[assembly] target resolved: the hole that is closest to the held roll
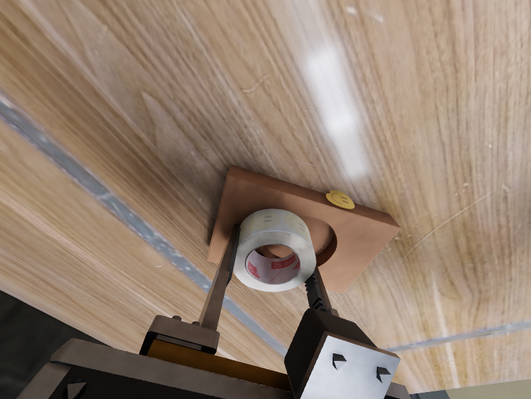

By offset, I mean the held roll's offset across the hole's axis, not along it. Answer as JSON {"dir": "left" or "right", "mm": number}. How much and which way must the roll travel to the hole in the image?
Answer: {"dir": "right", "mm": 23.3}
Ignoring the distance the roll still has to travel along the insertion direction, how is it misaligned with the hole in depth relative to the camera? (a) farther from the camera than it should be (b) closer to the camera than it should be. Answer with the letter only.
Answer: b
